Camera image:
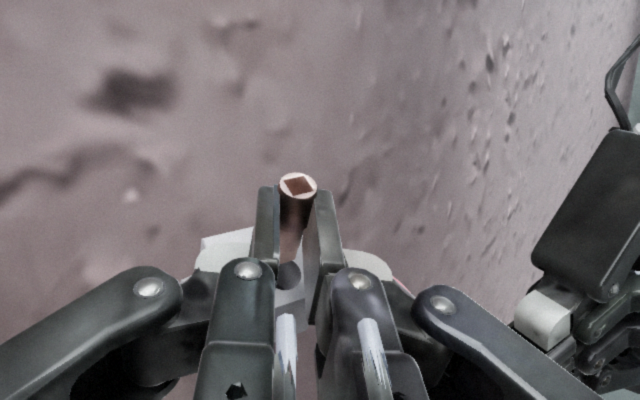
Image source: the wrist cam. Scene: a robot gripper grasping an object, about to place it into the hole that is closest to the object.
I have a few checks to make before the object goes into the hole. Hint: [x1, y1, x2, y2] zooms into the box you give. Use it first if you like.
[200, 140, 360, 300]
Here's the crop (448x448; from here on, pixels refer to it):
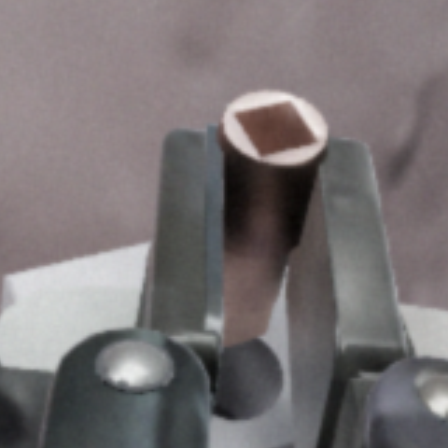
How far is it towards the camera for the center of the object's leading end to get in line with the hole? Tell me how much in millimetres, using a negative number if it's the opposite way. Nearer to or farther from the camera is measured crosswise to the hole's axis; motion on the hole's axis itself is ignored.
2.2
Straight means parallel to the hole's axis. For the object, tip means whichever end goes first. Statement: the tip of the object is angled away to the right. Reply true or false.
true
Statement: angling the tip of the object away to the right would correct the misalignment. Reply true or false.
false
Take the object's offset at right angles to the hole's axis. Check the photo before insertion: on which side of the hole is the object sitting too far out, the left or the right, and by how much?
The left, 2.2 mm
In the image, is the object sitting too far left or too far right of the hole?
Left
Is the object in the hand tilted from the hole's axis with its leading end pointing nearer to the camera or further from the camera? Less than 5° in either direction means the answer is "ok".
ok
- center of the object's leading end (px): (234, 323)
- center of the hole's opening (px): (233, 373)
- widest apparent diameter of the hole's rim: 103 px
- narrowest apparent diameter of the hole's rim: 89 px
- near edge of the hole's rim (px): (216, 416)
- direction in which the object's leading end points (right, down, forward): [-0.19, 0.70, 0.69]
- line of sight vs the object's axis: 37.7°
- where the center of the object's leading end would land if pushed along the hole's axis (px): (223, 353)
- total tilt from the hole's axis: 7.1°
